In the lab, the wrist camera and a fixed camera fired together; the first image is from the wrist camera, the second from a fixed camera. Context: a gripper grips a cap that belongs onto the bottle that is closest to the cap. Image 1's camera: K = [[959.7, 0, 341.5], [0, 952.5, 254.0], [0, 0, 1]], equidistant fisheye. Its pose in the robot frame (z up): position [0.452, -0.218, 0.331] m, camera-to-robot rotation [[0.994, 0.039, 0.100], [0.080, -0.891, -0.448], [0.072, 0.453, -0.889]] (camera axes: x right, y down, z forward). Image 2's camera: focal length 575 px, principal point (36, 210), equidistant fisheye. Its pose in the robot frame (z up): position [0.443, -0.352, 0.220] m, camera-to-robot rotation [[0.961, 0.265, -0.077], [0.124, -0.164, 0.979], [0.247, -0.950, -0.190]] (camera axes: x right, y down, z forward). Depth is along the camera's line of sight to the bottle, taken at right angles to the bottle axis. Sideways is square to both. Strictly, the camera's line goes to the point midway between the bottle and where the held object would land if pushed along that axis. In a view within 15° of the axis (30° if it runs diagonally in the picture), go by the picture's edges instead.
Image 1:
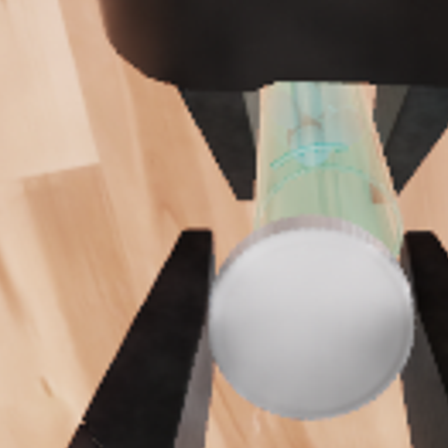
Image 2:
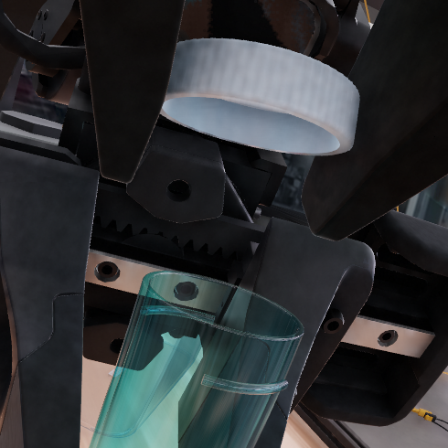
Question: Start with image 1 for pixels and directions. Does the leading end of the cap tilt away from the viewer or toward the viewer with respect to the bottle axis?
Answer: away
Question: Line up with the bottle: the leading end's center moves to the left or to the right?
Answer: right
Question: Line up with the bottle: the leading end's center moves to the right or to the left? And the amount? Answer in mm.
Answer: 3.7 mm right
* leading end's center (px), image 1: (309, 310)
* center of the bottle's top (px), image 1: (328, 235)
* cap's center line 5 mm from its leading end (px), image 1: (311, 324)
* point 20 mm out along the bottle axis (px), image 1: (337, 300)
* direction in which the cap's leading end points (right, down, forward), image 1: [-0.06, -0.29, 0.96]
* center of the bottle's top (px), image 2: (225, 300)
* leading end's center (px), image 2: (250, 127)
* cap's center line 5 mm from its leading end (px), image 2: (257, 89)
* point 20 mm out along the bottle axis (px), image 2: (271, 153)
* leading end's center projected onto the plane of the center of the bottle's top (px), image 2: (199, 294)
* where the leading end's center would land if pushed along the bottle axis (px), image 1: (303, 236)
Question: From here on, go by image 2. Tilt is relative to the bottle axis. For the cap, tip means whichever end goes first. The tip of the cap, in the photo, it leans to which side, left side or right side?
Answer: right
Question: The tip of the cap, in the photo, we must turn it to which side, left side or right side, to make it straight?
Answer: left
